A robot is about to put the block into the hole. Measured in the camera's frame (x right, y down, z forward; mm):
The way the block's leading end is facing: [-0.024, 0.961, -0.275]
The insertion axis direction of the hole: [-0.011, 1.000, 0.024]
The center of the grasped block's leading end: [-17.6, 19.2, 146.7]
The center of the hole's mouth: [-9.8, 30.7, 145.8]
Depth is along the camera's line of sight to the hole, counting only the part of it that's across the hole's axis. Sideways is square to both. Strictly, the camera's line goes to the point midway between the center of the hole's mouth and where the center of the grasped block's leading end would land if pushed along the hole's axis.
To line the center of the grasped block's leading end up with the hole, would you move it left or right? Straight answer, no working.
Right
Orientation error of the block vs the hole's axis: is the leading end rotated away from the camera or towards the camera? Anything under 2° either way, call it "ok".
Towards
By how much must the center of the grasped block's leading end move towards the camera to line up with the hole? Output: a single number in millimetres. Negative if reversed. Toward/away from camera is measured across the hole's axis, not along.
1.9
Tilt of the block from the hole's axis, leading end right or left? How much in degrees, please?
Left, 2°
